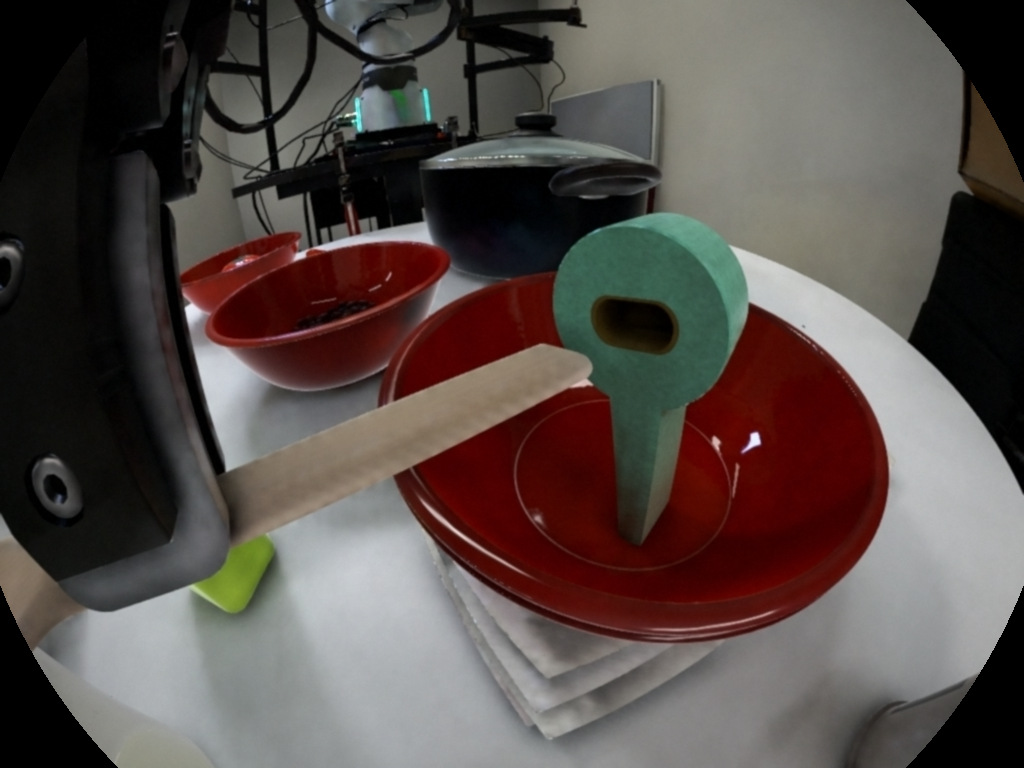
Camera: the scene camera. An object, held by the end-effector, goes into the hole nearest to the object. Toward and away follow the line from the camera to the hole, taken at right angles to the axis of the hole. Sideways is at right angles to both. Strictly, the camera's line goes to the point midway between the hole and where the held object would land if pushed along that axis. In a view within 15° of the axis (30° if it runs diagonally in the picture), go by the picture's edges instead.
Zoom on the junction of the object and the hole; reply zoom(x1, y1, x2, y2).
zoom(280, 210, 760, 690)
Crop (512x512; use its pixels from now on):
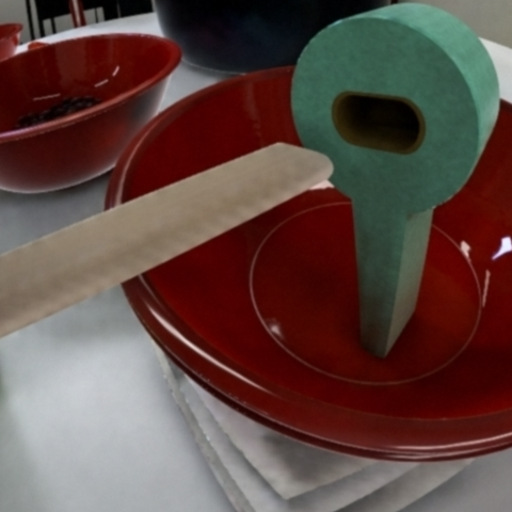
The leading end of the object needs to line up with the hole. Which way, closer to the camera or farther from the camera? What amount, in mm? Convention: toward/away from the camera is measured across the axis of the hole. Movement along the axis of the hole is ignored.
Closer, 1.3 mm
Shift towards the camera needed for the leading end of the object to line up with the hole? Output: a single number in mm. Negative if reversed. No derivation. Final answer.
1.3
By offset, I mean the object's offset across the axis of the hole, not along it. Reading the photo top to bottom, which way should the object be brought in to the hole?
Toward the bottom
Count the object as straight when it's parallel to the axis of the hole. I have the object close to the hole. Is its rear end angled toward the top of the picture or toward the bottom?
Top
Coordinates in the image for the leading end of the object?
(304, 159)
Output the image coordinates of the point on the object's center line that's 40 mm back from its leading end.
(68, 260)
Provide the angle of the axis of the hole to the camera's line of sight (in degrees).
33.1°
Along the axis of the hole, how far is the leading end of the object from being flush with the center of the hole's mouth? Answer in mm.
21.8 mm
